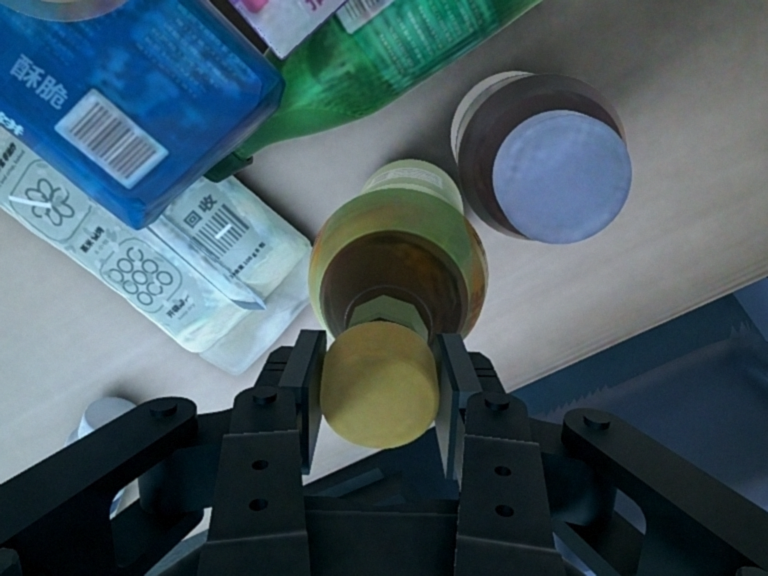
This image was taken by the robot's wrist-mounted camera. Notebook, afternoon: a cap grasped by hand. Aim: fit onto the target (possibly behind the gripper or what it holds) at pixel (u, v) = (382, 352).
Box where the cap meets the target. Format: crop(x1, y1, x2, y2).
crop(310, 250, 510, 450)
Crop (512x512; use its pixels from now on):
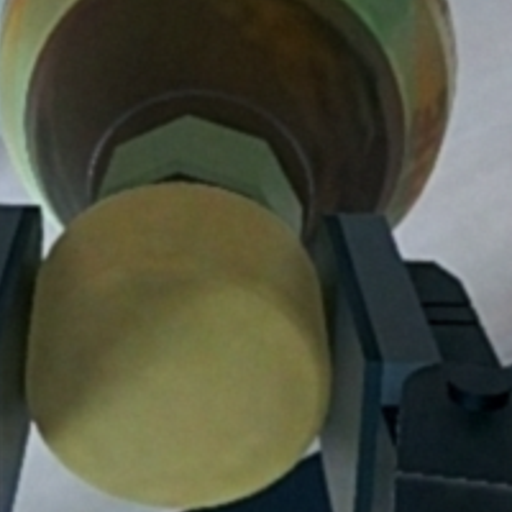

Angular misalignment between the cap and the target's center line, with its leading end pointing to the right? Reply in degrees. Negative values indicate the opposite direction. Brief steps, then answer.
Leading end at (177, 303)
10 mm back along its center line: (177, 358)
If it were straight, that would be at (166, 352)
The difference has a component of 11.4 px to the right
At about 9.84 px/mm, that's 11.4 / 9.84 = 1.2 mm
Its rear end leans asin(1.2 / 10) = 7° that way, so its leading end points to the left
Final answer: -7

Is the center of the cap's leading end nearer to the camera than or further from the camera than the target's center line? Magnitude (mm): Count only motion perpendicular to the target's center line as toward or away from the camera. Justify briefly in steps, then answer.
Leading end at (177, 303), target at (186, 262)
Gap along the axis ≈ 10.0 mm
Pushed straight on, it lands at (186, 259)
Its miss has a component of 3.0 px nearer to the camera
Scale that way ≈ 7.71 px/mm
Offset = 3.0 / 7.71 = 0.4 mm
Final answer: nearer, 0.4 mm

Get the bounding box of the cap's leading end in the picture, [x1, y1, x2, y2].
[33, 177, 320, 418]

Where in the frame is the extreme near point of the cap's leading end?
(204, 179)

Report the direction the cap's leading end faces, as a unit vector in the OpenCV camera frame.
[-0.01, -0.43, 0.90]

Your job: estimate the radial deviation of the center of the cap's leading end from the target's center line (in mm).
0.4 mm
